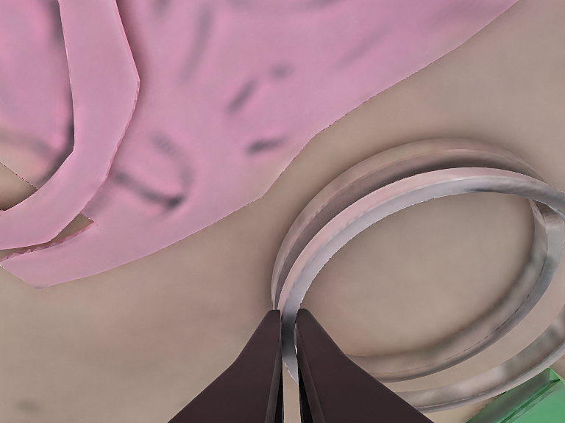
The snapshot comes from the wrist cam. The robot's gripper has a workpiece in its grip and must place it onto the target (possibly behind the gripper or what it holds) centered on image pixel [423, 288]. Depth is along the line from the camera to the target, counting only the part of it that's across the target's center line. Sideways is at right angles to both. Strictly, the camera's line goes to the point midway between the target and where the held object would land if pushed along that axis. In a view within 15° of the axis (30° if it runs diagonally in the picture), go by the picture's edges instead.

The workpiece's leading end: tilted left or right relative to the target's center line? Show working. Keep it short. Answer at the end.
Leading end at (430, 306)
10 mm back along its center line: (444, 333)
If it were straight, that would be at (448, 333)
The difference has a component of 4.1 px left
At about 3.98 px/mm, that's 4.1 / 3.98 = 1.0 mm
Its tail end leans asin(1.0 / 10) = 6° that way, so its leading end points right
Answer: right
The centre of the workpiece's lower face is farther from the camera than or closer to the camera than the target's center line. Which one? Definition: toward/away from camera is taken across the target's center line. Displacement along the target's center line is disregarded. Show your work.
Leading end at (430, 306), target at (423, 288)
Gap along the axis ≈ 7.0 mm
Pushed straight on, it lands at (418, 289)
Its miss has a component of 2.2 px closer to the camera
Scale that way ≈ 2.35 px/mm
Offset = 2.2 / 2.35 = 0.9 mm
Answer: closer
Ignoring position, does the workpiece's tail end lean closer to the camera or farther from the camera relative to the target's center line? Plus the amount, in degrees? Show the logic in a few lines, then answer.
If it were straight, the workpiece would be seen about 52° from end-on
It's seen about 48° from end-on
Its tail end leans 52 - 48 = 4° closer to the camera, so its leading end points farther from the camera
Answer: closer, 4°
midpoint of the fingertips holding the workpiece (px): (288, 328)
